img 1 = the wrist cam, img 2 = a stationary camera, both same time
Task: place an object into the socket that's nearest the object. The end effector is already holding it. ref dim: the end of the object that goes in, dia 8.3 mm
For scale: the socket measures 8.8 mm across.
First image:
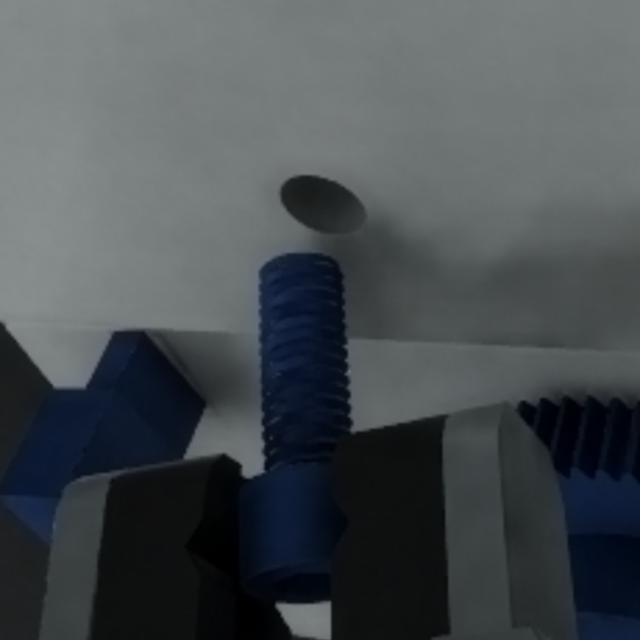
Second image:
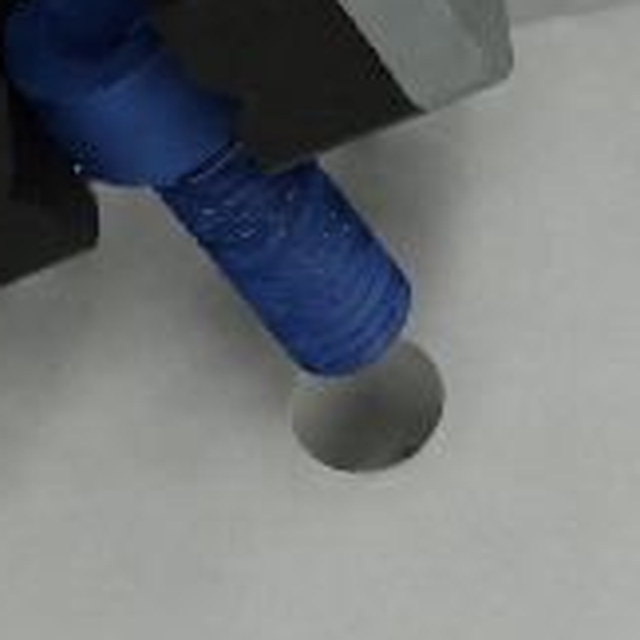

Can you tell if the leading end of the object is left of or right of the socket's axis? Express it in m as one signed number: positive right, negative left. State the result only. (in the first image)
0.000
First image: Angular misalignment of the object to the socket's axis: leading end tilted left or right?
Left
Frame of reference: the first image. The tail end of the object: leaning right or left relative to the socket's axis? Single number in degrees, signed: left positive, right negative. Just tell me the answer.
-23
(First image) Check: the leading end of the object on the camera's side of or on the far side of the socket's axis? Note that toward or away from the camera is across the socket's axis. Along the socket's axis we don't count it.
Far side
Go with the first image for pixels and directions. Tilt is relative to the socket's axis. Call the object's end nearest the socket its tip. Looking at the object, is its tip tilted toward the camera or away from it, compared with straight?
toward
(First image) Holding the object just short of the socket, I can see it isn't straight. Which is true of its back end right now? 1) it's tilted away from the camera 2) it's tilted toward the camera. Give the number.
1
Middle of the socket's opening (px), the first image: (322, 206)
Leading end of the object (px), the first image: (301, 271)
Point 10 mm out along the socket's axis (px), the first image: (288, 288)
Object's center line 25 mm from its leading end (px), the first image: (315, 538)
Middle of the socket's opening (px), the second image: (366, 402)
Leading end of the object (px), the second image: (351, 321)
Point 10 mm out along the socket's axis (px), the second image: (336, 319)
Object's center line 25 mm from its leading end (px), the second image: (131, 52)
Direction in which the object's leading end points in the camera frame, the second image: [0.48, 0.55, 0.68]
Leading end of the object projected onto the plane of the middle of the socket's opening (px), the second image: (372, 376)
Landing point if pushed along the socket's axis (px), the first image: (323, 217)
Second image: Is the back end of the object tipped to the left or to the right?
left
